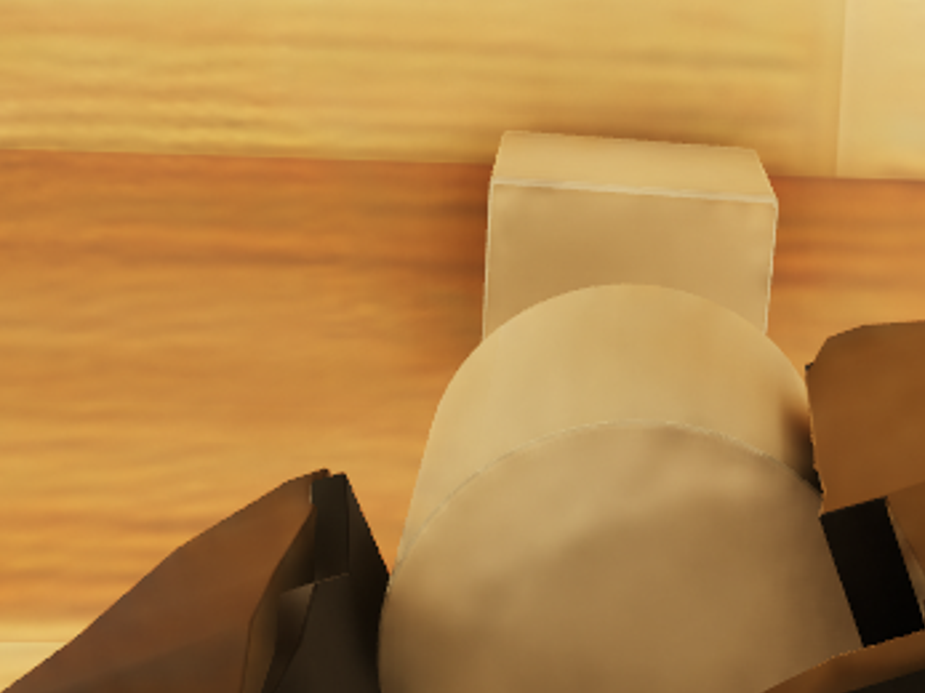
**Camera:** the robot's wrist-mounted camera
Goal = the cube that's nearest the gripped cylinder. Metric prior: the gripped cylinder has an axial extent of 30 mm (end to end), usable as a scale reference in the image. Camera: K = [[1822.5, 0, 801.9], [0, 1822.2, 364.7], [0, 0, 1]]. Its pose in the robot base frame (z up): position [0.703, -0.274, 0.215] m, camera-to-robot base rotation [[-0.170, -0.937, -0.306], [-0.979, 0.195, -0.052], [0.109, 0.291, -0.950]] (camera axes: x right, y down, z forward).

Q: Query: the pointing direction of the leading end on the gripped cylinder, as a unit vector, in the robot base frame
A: [0.01, -0.01, -1.00]
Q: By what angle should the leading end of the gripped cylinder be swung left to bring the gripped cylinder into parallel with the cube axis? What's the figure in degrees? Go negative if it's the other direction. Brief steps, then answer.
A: Leading end at x=628, y=475
20 mm back along its center line: x=632, y=589
If it were straight, that would be at x=634, y=587
The difference has a component of 1.8 px left
At about 16.17 px/mm, that's 1.8 / 16.17 = 0.1 mm
Its tail end leans asin(0.1 / 20) = 0° that way
Answer: 0
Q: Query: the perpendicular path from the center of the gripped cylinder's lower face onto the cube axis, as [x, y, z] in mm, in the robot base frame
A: [-5.8, 0.3, 0.0]
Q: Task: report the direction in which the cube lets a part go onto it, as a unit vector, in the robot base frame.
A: [0.00, 0.00, -1.00]
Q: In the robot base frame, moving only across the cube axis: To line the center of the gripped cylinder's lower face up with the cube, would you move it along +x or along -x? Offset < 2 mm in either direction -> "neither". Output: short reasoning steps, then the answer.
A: Move right ≈ 0.7 mm, along [-0.17, -0.99, 0.00]
Move down in the image ≈ 5.8 mm, along [-0.99, 0.17, 0.00]
x: 0.7 × -0.17 + 5.8 × -0.99 = -5.9 mm
Answer: -x
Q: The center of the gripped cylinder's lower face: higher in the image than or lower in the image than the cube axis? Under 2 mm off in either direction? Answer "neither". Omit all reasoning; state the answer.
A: higher
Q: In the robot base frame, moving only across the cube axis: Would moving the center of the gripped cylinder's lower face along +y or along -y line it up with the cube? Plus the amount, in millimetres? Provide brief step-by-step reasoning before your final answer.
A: Move right ≈ 0.7 mm, along [-0.17, -0.99, 0.00]
Move down in the image ≈ 5.8 mm, along [-0.99, 0.17, 0.00]
y: 0.7 × -0.99 + 5.8 × 0.17 = 0.3 mm
Answer: +y, 0.3 mm
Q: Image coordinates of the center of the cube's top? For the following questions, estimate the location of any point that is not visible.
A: x=626, y=325
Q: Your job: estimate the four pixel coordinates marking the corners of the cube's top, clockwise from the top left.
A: x=488, y=177, x=781, y=198, x=755, y=464, x=474, y=449
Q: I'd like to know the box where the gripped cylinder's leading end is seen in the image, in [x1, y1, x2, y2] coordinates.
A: [426, 284, 825, 655]
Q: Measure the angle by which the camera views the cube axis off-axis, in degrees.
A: 16°
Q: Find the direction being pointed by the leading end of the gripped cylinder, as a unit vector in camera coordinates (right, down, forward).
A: [-0.10, -0.30, 0.95]
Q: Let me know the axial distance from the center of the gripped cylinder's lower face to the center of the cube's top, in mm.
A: 60.7 mm
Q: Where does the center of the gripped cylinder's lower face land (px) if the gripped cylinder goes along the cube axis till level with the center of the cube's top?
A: x=617, y=272
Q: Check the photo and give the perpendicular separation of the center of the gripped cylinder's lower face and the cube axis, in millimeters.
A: 5.9 mm
